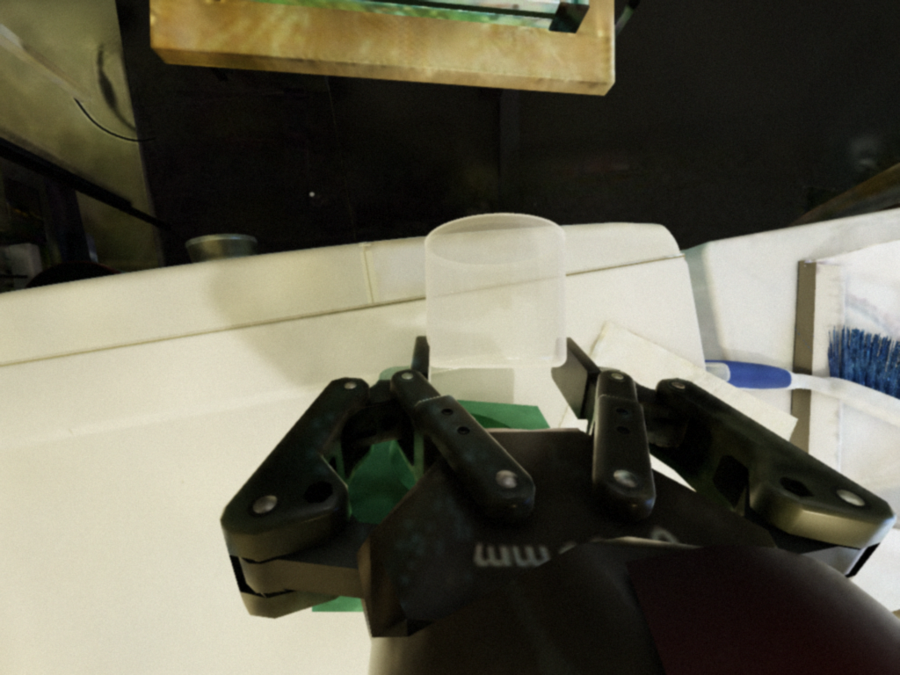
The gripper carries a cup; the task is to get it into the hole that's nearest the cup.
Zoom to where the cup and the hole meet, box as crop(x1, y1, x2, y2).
crop(260, 190, 680, 610)
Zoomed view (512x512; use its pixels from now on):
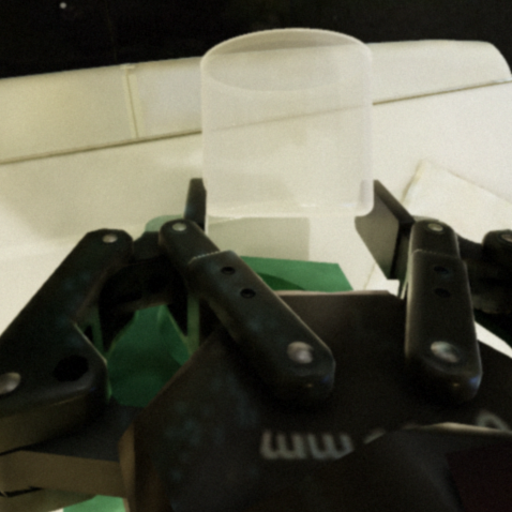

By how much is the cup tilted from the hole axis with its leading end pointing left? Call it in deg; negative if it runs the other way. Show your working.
Leading end at (286, 216)
50 mm back along its center line: (284, 85)
If it were straight, that would be at (312, 80)
The difference has a component of 26.7 px left
At about 2.8 px/mm, that's 26.7 / 2.8 = 9.5 mm
Its tail end leans asin(9.5 / 50) = 11° that way, so its leading end points right
Answer: -11

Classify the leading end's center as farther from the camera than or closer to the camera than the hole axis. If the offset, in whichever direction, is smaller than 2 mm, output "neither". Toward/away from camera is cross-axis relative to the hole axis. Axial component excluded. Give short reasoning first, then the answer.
Leading end at (286, 216), hole at (251, 320)
Gap along the axis ≈ 35.0 mm
Pushed straight in, it lands at (271, 295)
Its miss has a component of 28.4 px farther from the camera
Scale that way ≈ 1.56 px/mm
Offset = 28.4 / 1.56 = 18.2 mm
Answer: farther

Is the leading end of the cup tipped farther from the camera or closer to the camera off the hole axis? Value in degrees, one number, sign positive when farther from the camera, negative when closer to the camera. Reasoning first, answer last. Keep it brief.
If it were straight, the cup would be seen about 67° from end-on
It's seen about 91° from end-on
Its tail end leans 91 - 67 = 24° farther from the camera, so its leading end points closer to the camera
Answer: -24

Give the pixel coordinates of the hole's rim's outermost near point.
(236, 393)

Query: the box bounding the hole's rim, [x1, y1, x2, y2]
[157, 270, 346, 397]

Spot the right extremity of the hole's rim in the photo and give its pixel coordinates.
(346, 341)

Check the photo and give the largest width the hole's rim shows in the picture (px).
192

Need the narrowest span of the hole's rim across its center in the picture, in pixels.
122

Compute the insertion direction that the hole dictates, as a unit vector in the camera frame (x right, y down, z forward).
[-0.13, 0.94, 0.33]

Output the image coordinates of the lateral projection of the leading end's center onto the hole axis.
(267, 234)
